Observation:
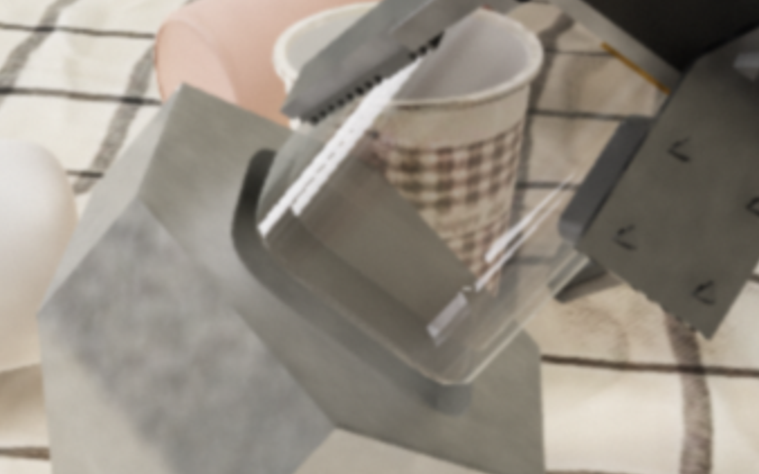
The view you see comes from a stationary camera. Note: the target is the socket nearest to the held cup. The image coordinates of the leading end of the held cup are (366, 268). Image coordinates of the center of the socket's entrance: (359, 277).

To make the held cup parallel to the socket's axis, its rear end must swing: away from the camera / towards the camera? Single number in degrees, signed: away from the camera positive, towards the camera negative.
-1

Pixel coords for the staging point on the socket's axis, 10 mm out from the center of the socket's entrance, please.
(388, 245)

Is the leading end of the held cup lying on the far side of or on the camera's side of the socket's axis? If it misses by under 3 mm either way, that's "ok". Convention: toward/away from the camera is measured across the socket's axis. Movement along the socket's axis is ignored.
ok

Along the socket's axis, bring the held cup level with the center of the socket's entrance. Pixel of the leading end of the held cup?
(360, 276)

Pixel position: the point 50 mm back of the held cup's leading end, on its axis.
(514, 100)

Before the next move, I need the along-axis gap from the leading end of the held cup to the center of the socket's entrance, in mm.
2 mm

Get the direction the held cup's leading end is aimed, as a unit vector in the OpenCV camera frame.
[-0.63, 0.72, 0.29]

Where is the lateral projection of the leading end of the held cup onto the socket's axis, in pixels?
(365, 269)

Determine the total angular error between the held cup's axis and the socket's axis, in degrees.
1°
